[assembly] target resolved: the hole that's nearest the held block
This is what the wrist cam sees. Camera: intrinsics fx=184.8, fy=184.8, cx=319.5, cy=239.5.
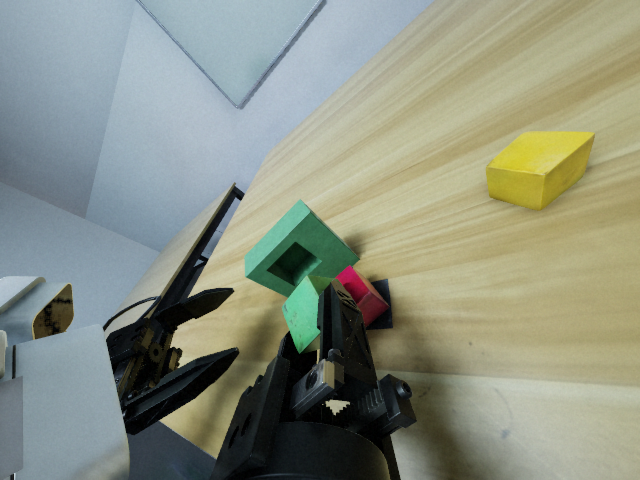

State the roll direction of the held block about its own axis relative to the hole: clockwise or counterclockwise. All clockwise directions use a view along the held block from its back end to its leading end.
Counterclockwise

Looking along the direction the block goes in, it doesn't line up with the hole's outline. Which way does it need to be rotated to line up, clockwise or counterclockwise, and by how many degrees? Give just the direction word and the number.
clockwise 14

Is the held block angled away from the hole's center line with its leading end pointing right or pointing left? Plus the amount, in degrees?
Left, 5°

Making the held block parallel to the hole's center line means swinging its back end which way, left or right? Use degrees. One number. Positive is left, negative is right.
5

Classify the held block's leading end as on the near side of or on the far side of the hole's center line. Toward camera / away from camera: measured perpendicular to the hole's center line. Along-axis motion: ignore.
Near side

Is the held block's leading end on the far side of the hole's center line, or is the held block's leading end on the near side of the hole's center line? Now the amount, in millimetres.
Near side, 5.7 mm

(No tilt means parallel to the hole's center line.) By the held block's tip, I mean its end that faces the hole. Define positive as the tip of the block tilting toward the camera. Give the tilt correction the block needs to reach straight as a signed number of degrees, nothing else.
-13

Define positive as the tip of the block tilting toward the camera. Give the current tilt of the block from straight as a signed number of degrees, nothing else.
13
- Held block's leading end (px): (310, 292)
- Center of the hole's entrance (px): (295, 265)
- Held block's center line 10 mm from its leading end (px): (315, 301)
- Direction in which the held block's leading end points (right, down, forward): [-0.46, -0.62, 0.64]
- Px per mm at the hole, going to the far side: 0.7
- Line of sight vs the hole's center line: 40°
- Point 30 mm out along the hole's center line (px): (302, 284)
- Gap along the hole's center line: 48.0 mm
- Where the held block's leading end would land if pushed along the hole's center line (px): (297, 260)
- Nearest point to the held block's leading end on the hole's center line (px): (307, 298)
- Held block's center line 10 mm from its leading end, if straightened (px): (314, 300)
